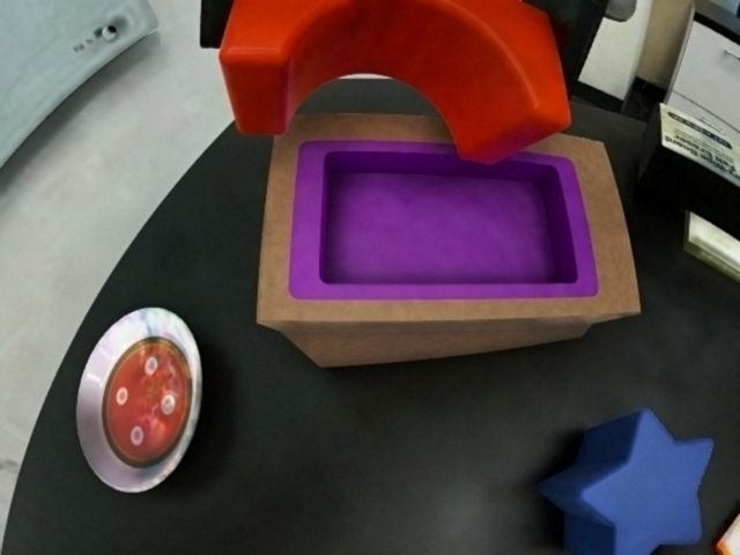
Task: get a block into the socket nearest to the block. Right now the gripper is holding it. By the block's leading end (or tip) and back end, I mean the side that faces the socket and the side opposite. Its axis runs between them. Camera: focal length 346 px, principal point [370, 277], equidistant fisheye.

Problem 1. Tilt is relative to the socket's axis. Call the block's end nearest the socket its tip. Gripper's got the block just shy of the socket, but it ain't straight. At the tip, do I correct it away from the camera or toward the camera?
Toward
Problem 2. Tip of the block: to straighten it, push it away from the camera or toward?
Toward
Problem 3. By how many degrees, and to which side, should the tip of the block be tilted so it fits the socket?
15.4° to the right
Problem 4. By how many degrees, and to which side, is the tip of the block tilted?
15.4° to the left
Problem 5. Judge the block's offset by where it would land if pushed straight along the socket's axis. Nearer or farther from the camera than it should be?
farther
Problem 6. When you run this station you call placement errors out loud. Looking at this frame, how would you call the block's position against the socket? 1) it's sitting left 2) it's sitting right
1
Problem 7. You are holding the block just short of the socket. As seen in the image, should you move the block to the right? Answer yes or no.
Yes
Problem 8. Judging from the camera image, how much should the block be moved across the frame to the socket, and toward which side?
26.5 mm toward the right
